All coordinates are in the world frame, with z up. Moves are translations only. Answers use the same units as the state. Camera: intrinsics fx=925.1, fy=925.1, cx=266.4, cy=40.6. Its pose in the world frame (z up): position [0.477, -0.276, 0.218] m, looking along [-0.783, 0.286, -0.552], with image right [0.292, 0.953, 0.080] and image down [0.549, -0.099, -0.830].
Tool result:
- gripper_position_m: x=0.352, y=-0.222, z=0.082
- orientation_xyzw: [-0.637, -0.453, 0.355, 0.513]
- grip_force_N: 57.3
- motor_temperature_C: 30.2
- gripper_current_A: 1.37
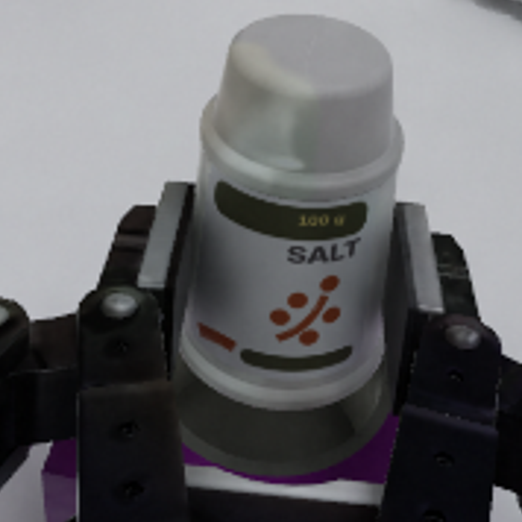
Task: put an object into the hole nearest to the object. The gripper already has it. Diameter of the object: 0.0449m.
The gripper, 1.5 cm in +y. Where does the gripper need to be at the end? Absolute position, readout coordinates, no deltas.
x=0.352, y=-0.207, z=0.082

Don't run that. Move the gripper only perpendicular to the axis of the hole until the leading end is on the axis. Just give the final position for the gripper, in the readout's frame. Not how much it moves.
x=0.352, y=-0.223, z=0.082
